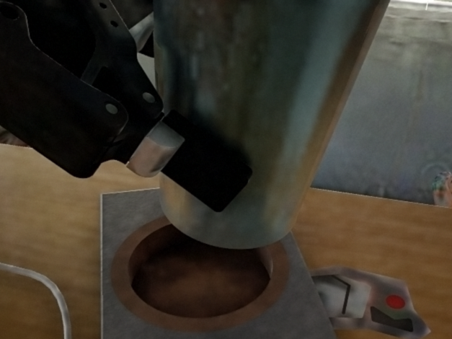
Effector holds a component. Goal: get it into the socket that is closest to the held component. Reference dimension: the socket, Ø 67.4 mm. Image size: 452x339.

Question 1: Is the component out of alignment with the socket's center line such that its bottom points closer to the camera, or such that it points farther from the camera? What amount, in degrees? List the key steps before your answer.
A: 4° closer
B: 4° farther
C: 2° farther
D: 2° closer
If it were straight, the component would be seen about 54° from end-on
It's seen about 52° from end-on
Its tail end leans 54 - 52 = 2° closer to the camera, so its bottom points farther from the camera
Answer: C
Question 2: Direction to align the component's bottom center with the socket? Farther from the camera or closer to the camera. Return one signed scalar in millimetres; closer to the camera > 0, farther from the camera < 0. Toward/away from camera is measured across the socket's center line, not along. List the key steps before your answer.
Bottom at [229, 201], socket at [200, 263]
Gap along the axis ≈ 23.1 mm
Pushed straight in, it lands at [229, 240]
Its miss has a component of 22.3 px farther from the camera
Scale that way ≈ 1.39 px/mm
Offset = 22.3 / 1.39 = 16.0 mm
Answer: 16.0
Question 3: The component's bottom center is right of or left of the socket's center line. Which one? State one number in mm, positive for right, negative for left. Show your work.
Bottom at [229, 201], socket at [200, 263]
Gap along the axis ≈ 23.1 mm
Pushed straight in, it lands at [229, 240]
Its miss has a component of 29.0 px right
Scale that way ≈ 2.1 px/mm
Offset = 29.0 / 2.1 = 13.8 mm
Answer: 13.8
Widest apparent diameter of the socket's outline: 145 px
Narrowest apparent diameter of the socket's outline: 99 px
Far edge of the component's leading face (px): [227, 162]
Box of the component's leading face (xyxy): [159, 161, 297, 250]
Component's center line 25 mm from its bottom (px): [237, 157]
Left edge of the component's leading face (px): [158, 195]
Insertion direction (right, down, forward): [0.01, 0.80, 0.60]
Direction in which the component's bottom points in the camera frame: [-0.14, 0.77, 0.62]
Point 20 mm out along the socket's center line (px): [199, 229]
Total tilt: 9°
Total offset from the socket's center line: 21.2 mm
